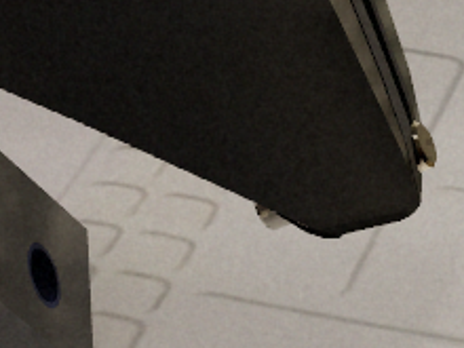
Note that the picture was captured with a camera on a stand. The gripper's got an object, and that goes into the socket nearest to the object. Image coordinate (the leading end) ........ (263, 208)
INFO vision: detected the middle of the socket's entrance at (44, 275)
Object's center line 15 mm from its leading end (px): (388, 158)
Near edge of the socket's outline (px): (33, 278)
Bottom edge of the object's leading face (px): (272, 231)
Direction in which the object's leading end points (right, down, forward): [-0.88, 0.36, 0.32]
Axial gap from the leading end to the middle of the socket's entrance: 26.2 mm
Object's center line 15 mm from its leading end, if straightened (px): (394, 168)
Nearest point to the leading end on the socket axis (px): (264, 207)
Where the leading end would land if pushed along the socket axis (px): (43, 276)

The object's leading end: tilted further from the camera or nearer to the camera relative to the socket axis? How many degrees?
Further, 2.2°

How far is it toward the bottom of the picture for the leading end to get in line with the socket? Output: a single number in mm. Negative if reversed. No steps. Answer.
-0.1

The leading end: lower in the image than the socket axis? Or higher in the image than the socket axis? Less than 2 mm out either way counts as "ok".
ok
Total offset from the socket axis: 0.3 mm
